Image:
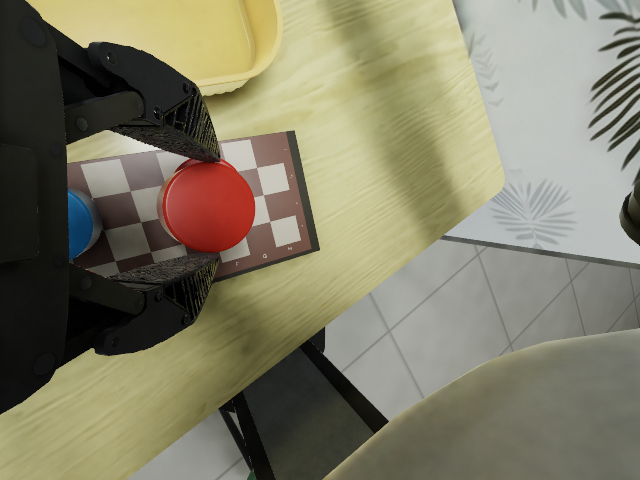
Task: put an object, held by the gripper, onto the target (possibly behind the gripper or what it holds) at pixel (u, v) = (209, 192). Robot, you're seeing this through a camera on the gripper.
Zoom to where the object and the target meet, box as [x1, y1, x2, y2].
[100, 160, 270, 330]
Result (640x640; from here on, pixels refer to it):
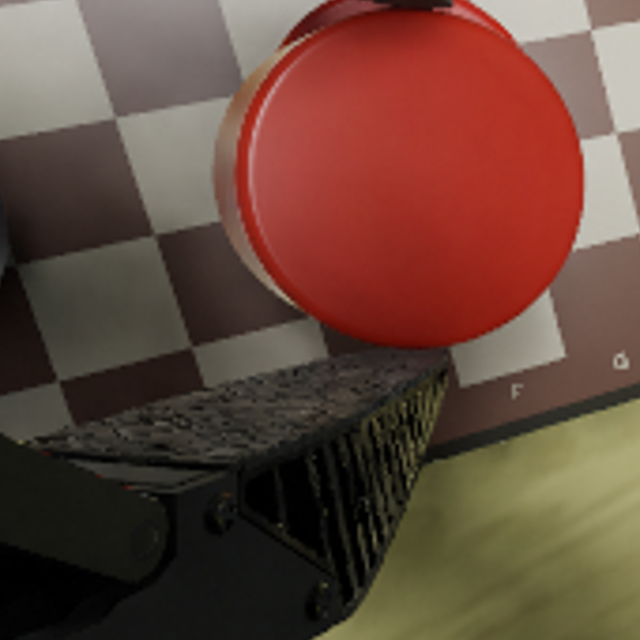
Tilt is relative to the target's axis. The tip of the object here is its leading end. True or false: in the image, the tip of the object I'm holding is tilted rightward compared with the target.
False
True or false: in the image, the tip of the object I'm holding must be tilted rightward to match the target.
True
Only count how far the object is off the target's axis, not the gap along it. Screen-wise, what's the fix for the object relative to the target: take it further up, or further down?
Take it further up on the screen.
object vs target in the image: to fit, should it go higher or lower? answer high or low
high
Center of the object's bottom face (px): (375, 178)
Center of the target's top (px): (411, 120)
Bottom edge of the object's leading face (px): (382, 322)
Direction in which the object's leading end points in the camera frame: [-0.54, -0.10, 0.84]
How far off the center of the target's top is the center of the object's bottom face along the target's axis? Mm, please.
Unclear from nearly end-on: roughly 0 to 26 mm. A side view would settle it.
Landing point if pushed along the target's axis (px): (367, 175)
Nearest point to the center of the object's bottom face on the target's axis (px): (422, 118)
